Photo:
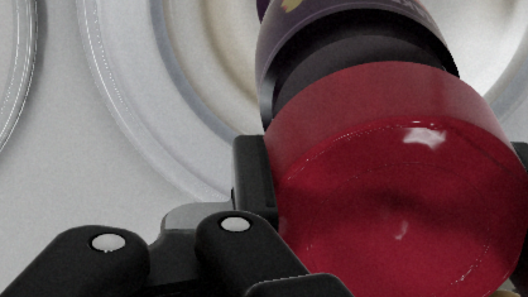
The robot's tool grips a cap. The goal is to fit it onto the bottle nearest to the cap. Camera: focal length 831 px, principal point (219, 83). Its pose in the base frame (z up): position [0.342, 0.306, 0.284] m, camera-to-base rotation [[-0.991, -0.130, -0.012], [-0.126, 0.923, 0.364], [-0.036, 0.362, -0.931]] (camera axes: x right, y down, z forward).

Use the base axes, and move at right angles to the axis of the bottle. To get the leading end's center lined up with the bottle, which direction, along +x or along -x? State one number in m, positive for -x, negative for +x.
0.0002
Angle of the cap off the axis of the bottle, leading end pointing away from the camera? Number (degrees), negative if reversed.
-9
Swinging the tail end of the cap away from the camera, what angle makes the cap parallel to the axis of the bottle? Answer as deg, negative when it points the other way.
-9
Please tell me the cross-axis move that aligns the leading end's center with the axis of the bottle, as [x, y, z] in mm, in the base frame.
[-0.2, -0.3, 0.0]
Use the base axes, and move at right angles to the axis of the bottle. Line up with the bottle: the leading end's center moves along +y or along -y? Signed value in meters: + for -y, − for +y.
0.0003
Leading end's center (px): (378, 168)
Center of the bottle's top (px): (366, 124)
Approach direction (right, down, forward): [0.04, -0.36, 0.93]
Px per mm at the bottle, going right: 4.5
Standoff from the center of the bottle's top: 0.0209 m
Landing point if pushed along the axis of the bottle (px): (365, 125)
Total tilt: 9°
